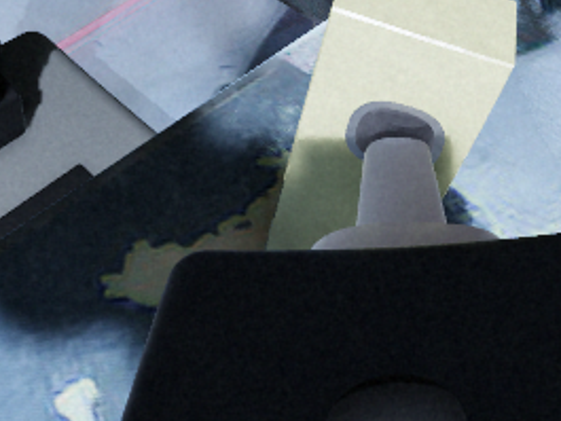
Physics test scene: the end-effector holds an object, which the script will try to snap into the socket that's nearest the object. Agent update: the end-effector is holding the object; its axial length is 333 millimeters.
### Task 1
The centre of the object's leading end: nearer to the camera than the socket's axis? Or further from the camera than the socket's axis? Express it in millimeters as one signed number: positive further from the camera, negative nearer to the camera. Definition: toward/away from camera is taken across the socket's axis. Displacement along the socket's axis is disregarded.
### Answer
-2.9

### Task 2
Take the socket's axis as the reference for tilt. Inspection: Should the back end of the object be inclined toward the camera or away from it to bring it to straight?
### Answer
The back end should be inclined 12° toward the camera.
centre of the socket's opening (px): (394, 138)
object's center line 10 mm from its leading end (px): (398, 188)
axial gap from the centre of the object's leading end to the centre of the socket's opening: 7.8 mm
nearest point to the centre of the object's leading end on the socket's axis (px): (389, 159)
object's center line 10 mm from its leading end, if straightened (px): (389, 182)
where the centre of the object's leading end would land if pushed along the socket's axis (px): (401, 132)
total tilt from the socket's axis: 18 degrees
